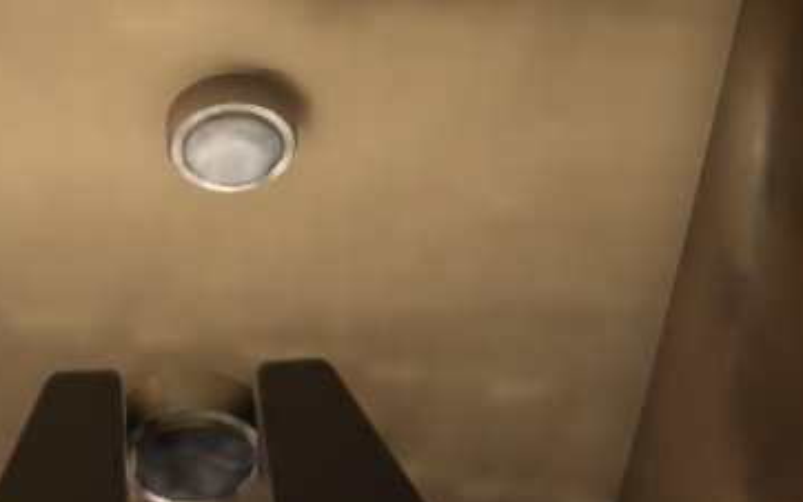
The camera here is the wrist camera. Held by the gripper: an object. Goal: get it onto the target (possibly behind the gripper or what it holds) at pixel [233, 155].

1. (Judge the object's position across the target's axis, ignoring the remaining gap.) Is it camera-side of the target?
Yes.

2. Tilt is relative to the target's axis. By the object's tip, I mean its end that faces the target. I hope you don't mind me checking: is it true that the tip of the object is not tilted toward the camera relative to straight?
Yes

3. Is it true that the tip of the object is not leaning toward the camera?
Yes
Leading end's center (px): (189, 419)
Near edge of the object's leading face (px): (185, 365)
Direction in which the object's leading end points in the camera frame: [-0.03, -0.64, 0.77]
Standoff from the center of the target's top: 23.4 mm
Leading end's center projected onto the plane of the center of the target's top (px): (176, 133)
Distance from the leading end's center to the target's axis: 4.3 mm
